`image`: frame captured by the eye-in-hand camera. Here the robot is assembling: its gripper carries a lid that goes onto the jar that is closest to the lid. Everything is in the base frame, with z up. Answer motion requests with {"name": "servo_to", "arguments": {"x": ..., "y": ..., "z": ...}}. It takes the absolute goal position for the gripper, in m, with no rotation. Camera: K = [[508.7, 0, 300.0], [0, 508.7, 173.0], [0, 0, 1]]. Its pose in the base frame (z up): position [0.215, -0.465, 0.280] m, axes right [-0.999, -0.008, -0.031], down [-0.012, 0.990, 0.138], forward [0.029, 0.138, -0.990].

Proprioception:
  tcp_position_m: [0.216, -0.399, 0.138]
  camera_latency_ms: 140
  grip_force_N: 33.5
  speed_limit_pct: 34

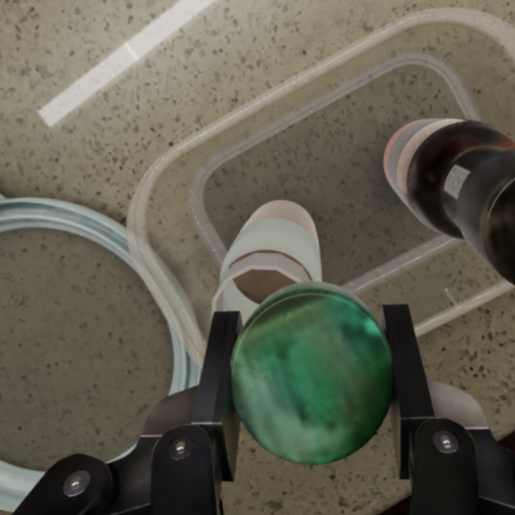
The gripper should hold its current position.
{"name": "servo_to", "arguments": {"x": 0.216, "y": -0.399, "z": 0.138}}
